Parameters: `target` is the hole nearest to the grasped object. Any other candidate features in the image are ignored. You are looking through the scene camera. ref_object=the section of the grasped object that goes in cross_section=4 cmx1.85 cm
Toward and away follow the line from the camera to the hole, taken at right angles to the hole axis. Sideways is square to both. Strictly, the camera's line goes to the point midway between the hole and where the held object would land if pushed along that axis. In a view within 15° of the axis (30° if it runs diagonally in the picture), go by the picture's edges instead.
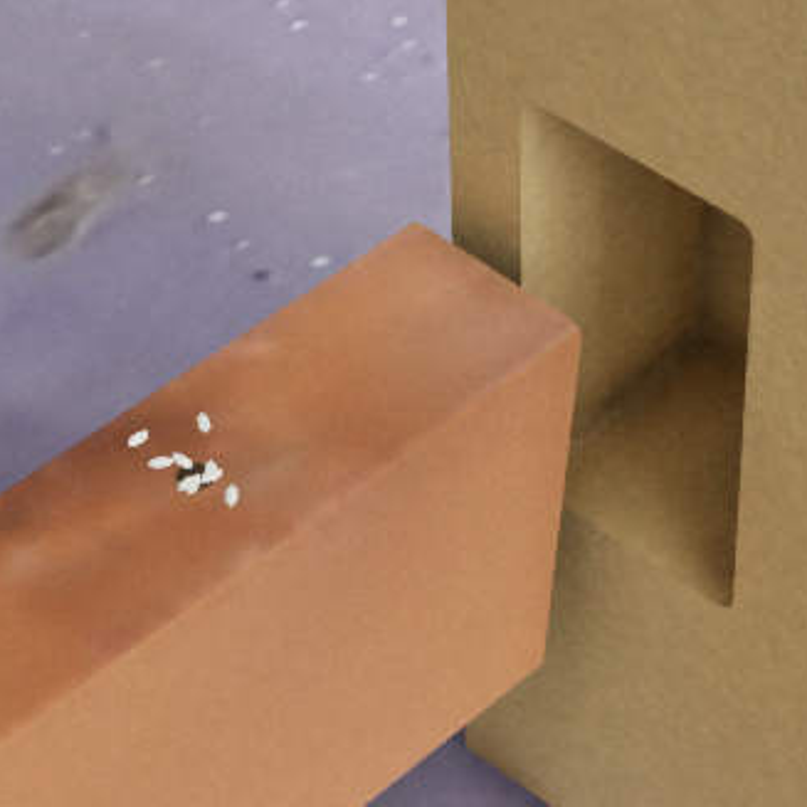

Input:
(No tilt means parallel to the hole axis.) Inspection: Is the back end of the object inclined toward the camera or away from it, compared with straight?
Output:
The back end is inclined 5° toward the camera.

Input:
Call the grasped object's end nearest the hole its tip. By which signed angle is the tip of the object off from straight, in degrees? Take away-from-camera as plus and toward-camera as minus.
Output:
+5°

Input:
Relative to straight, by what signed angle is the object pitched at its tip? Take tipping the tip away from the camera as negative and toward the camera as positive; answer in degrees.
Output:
-5°

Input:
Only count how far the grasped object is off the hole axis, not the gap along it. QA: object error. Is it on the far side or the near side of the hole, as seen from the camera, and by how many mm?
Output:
Far side, 18.5 mm

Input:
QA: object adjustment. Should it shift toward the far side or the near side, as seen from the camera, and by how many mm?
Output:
Near side, 18.5 mm

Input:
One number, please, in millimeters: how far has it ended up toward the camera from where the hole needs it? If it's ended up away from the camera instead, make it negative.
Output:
-18.5 mm

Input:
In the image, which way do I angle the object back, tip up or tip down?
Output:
Tip up

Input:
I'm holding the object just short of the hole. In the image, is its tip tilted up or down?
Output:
Down

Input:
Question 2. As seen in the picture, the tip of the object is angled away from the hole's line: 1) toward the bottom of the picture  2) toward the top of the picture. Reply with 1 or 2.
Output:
1
